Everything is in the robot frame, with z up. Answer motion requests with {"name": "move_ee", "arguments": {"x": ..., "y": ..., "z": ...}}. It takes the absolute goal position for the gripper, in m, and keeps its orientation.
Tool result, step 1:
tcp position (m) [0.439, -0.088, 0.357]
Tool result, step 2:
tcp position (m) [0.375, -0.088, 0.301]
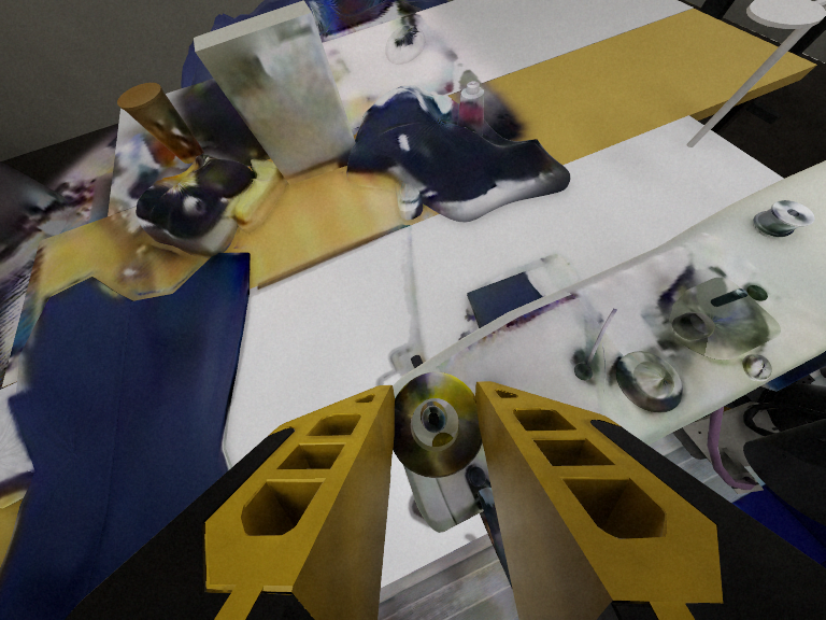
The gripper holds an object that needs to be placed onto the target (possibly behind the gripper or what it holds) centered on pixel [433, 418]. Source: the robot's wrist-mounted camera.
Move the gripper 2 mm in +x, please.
{"name": "move_ee", "arguments": {"x": 0.377, "y": -0.088, "z": 0.301}}
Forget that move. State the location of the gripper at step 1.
[0.439, -0.088, 0.357]
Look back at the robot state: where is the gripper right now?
[0.375, -0.088, 0.301]
